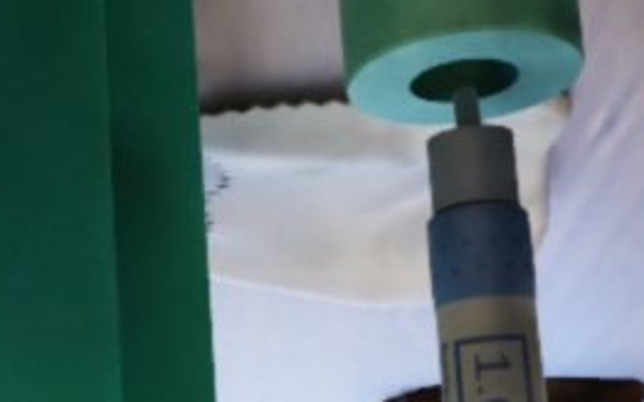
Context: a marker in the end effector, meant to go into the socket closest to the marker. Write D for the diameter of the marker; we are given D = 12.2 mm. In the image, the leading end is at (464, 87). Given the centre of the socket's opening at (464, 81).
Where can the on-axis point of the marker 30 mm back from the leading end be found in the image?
(486, 330)
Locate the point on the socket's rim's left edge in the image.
(409, 88)
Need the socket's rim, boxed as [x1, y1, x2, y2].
[409, 58, 519, 102]
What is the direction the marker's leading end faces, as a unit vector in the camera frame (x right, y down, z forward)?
[-0.06, -0.99, 0.14]
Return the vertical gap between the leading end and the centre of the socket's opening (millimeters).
2.0 mm
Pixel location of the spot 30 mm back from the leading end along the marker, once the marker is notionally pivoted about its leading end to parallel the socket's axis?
(488, 328)
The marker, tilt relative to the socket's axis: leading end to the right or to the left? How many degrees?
0°
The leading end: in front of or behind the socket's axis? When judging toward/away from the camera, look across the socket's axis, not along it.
In front
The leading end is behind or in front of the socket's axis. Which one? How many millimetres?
In front, 3.1 mm
